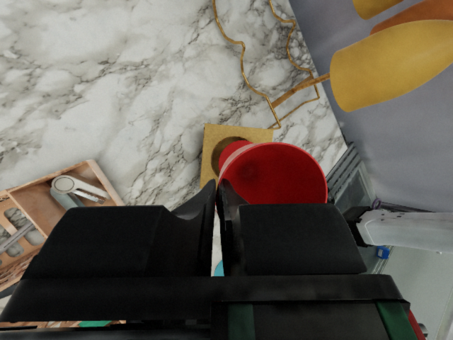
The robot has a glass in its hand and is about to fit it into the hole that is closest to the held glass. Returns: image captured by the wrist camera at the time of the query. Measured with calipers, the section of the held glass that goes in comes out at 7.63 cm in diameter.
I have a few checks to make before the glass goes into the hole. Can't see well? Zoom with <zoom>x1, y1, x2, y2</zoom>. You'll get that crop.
<zoom>190, 120, 290, 220</zoom>
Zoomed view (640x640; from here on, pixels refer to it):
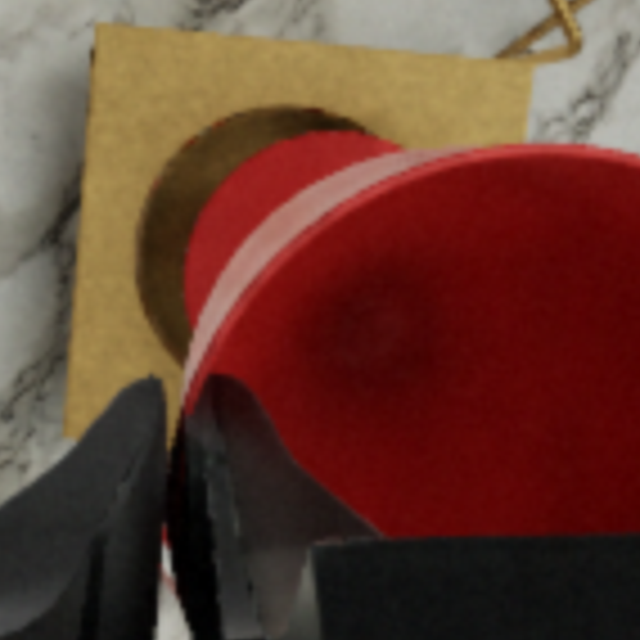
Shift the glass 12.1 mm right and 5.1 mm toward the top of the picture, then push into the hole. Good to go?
Not yet. That move goes the wrong way. Swing the glass's rear end 5° left and 5° toward the top of the picture, pivoting on its leading end. Move the glass 12.1 mm left and 5.1 mm toward the top of the picture. Then slide it straight in.
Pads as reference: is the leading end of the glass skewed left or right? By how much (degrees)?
Left, 3°
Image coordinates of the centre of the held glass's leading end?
[331, 281]
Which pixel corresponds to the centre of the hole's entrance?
[284, 258]
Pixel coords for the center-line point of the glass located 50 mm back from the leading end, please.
[364, 318]
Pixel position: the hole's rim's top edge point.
[285, 105]
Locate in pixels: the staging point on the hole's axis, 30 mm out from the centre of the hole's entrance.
[285, 266]
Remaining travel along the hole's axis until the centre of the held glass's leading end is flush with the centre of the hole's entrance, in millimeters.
Hard to tell from nearly end-on: roughly 2 to 34 mm. A side view would help.
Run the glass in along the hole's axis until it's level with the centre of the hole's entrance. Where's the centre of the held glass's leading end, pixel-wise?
[329, 278]
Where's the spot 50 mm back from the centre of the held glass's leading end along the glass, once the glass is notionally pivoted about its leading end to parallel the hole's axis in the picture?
[342, 299]
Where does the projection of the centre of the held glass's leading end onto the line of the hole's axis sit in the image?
[284, 261]
